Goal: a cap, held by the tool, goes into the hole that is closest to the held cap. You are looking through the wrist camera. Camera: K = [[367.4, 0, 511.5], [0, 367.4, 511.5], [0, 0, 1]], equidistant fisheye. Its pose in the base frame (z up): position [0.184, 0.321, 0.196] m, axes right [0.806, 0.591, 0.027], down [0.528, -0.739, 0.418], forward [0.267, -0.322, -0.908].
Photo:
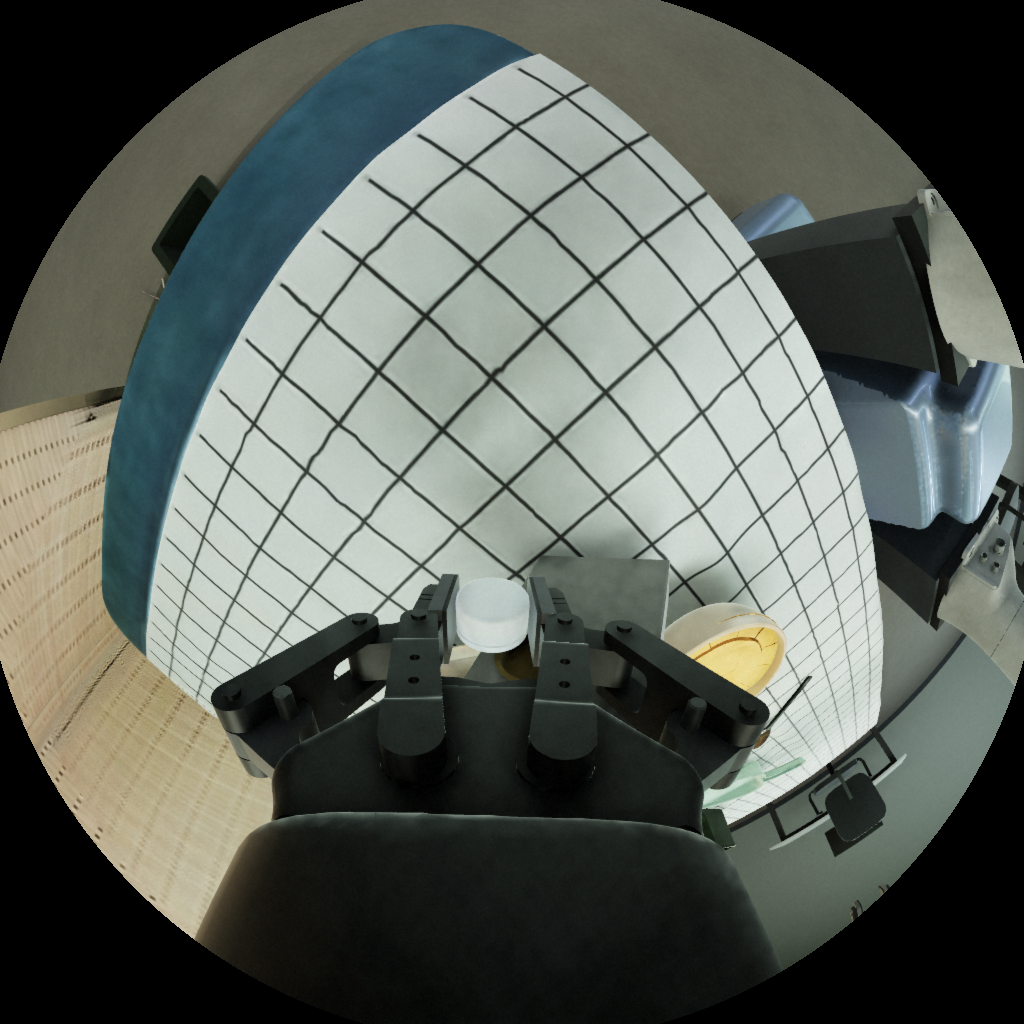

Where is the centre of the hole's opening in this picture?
(536, 651)
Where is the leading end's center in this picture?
(492, 627)
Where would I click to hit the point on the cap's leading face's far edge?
(487, 605)
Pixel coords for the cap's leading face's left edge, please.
(456, 630)
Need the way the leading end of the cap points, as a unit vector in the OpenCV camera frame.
[-0.05, 0.91, 0.42]
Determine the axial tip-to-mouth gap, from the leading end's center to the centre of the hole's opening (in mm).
15 mm
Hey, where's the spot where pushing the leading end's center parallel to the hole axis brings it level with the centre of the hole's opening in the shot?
(500, 650)
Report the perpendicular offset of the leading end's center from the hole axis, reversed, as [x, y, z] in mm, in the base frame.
[10.9, 12.3, 4.1]
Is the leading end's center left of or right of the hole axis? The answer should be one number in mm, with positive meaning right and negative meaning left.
-15
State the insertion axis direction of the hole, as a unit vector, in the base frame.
[0.75, -0.67, 0.00]
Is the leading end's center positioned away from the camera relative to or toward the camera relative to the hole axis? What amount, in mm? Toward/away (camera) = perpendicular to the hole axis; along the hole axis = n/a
Away, 7 mm
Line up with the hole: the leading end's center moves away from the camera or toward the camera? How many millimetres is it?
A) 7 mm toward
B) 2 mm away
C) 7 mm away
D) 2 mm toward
A
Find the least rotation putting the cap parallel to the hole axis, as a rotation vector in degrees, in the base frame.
[0, 0, 15]
